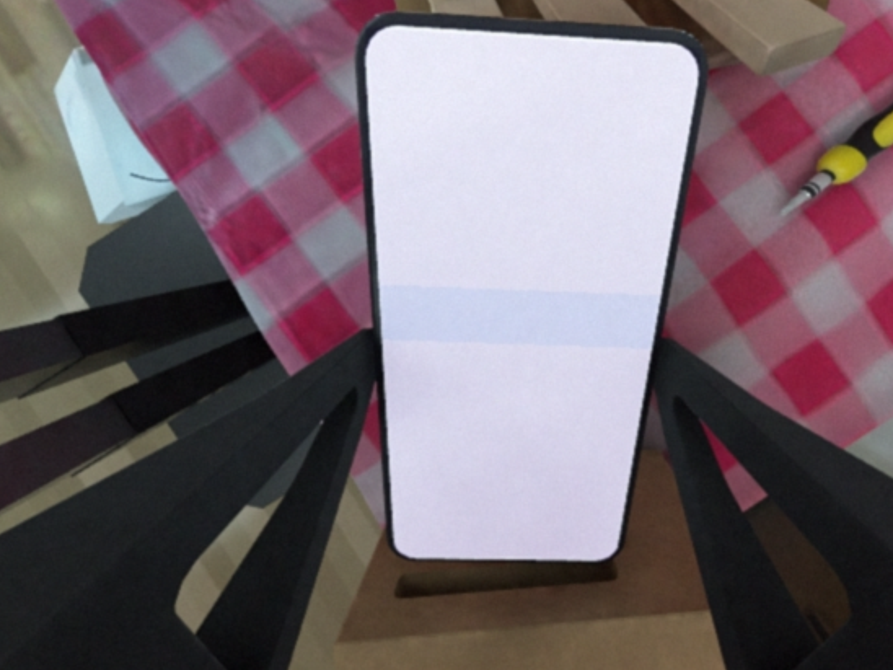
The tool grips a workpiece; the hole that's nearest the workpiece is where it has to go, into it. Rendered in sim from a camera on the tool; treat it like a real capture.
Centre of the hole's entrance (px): (506, 577)
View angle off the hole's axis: 46°
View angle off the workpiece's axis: 33°
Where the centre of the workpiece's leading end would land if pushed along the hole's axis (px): (509, 596)

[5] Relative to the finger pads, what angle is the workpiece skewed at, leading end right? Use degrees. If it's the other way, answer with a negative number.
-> 0

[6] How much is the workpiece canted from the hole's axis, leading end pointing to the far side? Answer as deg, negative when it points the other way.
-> 16

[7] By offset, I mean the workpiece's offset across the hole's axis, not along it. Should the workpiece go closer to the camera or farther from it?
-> Farther

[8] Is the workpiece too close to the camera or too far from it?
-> Too close

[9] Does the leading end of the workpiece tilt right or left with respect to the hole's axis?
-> Left

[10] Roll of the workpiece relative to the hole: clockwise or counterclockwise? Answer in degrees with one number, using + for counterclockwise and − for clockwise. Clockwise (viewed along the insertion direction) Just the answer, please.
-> 0

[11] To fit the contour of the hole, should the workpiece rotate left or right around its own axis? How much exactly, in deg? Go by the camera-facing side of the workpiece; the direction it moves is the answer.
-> 0°
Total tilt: 17°
